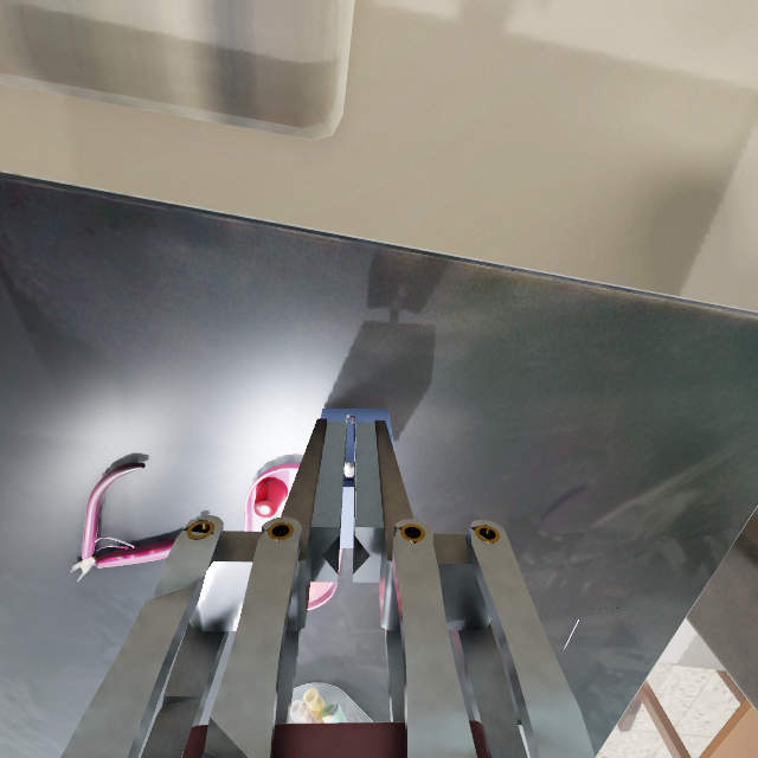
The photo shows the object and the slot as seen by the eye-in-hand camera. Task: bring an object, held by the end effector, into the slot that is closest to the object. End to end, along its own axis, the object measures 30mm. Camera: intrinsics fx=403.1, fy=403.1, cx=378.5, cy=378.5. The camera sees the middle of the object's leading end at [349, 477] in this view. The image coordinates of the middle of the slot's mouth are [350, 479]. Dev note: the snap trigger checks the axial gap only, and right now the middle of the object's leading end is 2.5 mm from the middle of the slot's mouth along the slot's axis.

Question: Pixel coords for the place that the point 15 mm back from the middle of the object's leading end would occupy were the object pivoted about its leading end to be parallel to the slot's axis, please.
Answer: [349, 446]
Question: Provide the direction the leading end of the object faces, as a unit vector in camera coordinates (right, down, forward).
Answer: [-0.04, 0.94, 0.35]
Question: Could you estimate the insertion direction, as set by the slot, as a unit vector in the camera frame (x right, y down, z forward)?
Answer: [-0.03, 0.93, 0.38]
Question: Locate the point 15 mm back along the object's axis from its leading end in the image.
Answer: [349, 446]
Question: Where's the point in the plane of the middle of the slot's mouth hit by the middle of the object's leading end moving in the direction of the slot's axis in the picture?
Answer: [349, 482]
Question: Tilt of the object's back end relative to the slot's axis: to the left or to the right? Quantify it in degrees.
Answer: 0°
